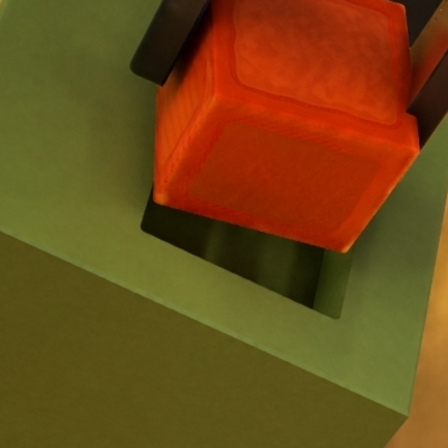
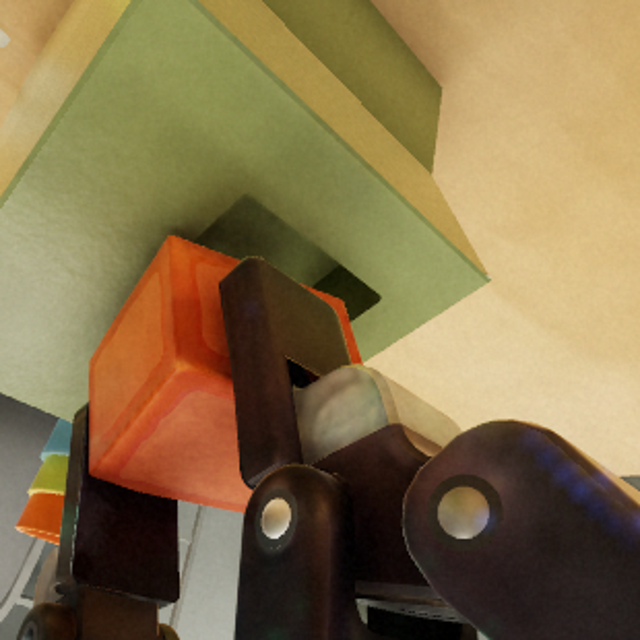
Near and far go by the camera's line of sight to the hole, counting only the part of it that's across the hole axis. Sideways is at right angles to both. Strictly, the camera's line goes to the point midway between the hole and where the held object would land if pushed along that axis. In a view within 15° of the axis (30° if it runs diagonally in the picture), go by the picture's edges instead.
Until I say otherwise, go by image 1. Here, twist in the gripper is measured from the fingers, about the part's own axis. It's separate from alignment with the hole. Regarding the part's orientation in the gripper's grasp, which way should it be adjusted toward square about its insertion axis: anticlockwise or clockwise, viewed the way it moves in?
Clockwise
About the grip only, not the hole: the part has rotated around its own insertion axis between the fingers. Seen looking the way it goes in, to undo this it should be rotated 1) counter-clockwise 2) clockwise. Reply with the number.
2
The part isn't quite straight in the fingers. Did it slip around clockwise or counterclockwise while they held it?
It slipped around counterclockwise, 12 degrees.
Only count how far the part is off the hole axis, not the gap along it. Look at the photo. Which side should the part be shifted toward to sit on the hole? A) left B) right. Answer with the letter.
B
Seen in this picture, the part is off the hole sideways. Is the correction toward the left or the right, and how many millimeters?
Toward the right, 6.4 mm
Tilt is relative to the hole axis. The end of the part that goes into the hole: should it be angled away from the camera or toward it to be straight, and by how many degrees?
Toward the camera, 3°
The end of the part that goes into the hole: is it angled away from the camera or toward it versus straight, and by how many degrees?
Away from the camera, 3°
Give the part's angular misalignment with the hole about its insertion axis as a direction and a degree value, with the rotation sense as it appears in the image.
anticlockwise 12 deg
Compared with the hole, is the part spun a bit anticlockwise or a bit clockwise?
anticlockwise
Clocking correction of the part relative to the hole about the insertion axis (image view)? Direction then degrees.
CW 12 deg
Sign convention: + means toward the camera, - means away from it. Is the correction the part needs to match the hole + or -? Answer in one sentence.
The correction is +.
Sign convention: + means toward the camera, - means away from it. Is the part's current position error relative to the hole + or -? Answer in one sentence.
The error is -.
